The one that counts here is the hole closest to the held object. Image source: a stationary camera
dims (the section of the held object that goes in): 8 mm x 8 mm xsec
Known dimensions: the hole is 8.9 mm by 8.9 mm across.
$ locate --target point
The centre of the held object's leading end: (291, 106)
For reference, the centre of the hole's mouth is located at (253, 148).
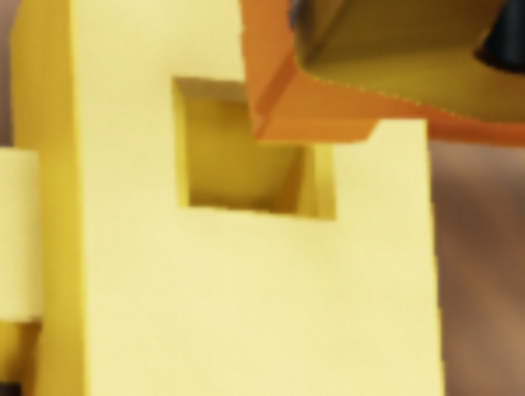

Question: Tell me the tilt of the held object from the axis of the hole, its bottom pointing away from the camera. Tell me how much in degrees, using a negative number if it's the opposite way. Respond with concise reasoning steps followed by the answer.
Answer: Bottom at (291, 106)
10 mm back along its center line: (334, 40)
If it were straight, that would be at (324, 19)
The difference has a component of 14.6 px nearer to the camera
At about 12.13 px/mm, that's 14.6 / 12.13 = 1.2 mm
Its rear end leans asin(1.2 / 10) = 7° that way, so its bottom points further from the camera
Answer: 7
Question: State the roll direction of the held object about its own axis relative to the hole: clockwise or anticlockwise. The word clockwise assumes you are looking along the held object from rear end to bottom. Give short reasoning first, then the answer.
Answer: Across its bottom, its midline runs from (242, 106) to (340, 106)
Matched to the hole, that would run from (242, 100) to (340, 112)
So it's rolled about 7° anticlockwise
Answer: Anticlockwise
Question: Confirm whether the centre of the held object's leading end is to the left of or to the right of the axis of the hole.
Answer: Right
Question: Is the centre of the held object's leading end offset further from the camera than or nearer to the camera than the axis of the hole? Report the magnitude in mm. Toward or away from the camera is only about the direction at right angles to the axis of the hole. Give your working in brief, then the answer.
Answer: Bottom at (291, 106), hole at (253, 148)
Gap along the axis ≈ 4.1 mm
Pushed straight in, it lands at (278, 141)
Its miss has a component of 15.5 px further from the camera
Scale that way ≈ 12.04 px/mm
Offset = 15.5 / 12.04 = 1.3 mm
Answer: 1.3 mm further
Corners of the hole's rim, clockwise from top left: (179, 83), (321, 95), (328, 215), (185, 202)
